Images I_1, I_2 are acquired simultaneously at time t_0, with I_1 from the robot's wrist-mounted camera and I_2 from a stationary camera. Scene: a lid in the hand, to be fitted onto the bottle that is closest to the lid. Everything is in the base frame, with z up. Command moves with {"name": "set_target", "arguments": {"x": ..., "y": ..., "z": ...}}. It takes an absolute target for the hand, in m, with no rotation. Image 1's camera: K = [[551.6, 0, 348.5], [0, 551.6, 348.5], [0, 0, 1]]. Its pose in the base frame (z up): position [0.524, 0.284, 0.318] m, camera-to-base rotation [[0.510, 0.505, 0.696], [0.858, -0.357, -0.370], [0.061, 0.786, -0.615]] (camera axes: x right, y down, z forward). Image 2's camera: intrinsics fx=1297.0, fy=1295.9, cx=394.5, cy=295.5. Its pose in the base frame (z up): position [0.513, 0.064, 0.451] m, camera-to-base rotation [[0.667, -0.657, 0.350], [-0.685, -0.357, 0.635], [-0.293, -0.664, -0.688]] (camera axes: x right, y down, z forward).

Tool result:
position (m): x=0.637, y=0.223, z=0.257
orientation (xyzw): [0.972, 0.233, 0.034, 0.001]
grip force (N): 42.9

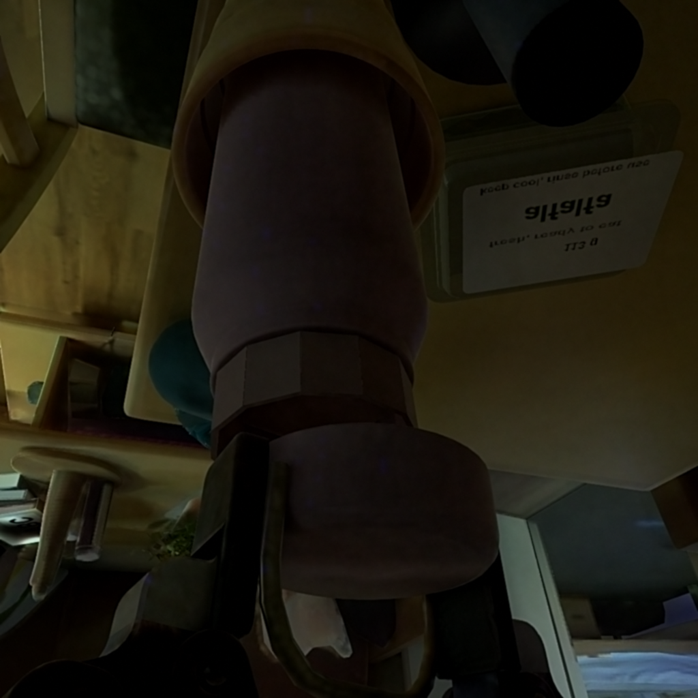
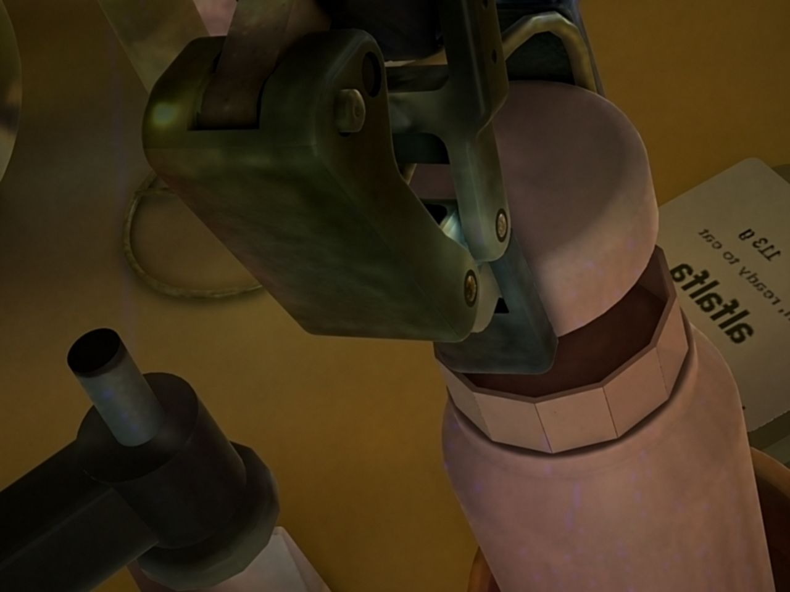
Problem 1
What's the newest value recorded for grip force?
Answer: 42.9 N
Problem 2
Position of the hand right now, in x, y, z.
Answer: x=0.637, y=0.223, z=0.257
